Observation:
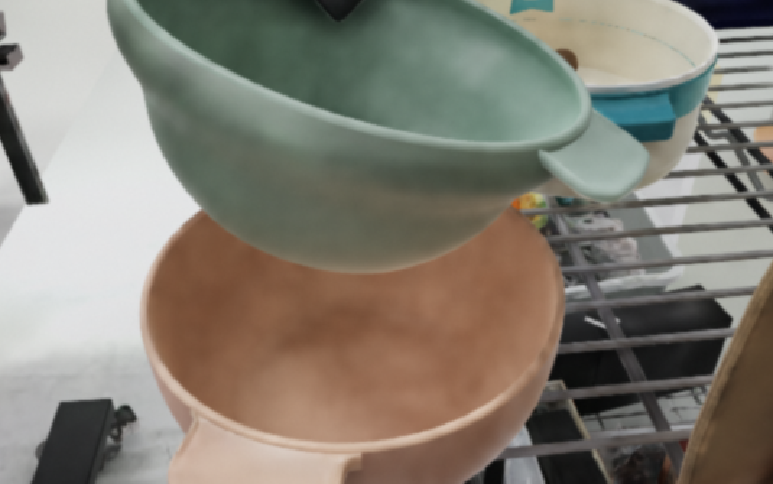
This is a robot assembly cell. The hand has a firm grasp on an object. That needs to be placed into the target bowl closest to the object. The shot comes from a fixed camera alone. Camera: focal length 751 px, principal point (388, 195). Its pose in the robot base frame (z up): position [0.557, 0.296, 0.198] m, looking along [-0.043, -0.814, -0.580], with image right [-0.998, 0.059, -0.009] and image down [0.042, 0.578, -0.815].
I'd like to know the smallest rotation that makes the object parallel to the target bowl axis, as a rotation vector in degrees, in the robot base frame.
[-3, 17, 0]
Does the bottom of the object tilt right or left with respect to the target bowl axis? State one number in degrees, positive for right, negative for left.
-17.4
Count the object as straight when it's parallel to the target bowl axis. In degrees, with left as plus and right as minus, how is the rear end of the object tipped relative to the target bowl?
-17.4°
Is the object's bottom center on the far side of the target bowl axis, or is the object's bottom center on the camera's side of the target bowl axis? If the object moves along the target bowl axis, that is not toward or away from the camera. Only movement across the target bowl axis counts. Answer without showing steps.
Far side
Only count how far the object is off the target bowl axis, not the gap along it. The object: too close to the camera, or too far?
Too far
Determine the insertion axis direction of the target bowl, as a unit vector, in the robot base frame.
[0.00, 0.00, -1.00]
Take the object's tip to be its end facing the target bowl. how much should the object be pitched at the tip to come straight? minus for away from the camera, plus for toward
-2.1°
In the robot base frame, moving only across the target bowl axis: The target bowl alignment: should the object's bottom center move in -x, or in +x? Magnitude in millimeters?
-x, 8.7 mm
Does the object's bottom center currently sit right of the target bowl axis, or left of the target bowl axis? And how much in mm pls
Left, 8.2 mm
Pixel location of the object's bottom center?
(320, 187)
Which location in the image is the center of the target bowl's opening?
(354, 273)
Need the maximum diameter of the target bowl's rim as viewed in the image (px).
408 px
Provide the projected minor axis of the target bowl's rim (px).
278 px
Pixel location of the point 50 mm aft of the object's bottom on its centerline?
(368, 25)
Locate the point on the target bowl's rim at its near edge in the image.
(369, 443)
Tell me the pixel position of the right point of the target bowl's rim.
(552, 259)
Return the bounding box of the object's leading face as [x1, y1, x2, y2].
[180, 118, 450, 277]
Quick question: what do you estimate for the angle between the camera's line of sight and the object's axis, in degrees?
58.7°
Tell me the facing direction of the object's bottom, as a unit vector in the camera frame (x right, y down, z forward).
[-0.29, 0.82, 0.50]
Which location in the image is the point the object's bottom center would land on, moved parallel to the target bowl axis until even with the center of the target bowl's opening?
(324, 242)
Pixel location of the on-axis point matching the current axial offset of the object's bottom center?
(352, 217)
